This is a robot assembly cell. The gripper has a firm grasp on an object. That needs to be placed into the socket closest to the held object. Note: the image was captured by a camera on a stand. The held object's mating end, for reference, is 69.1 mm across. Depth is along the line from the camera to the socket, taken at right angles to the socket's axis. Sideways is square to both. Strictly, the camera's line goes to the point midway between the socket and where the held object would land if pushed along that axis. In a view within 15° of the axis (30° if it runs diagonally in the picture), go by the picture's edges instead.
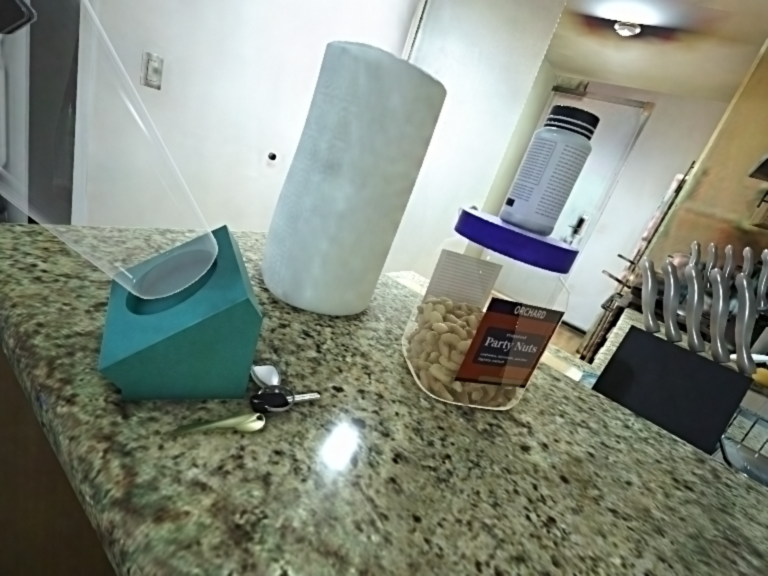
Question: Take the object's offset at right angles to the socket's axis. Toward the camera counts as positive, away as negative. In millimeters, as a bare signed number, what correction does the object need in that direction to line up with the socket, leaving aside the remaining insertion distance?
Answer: 4.1

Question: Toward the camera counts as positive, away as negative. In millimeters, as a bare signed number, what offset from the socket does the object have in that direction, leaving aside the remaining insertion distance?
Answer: -4.1

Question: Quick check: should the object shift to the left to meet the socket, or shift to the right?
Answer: It should shift to the left.

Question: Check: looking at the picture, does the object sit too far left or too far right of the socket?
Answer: Too far right

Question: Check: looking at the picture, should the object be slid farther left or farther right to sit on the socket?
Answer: Farther left
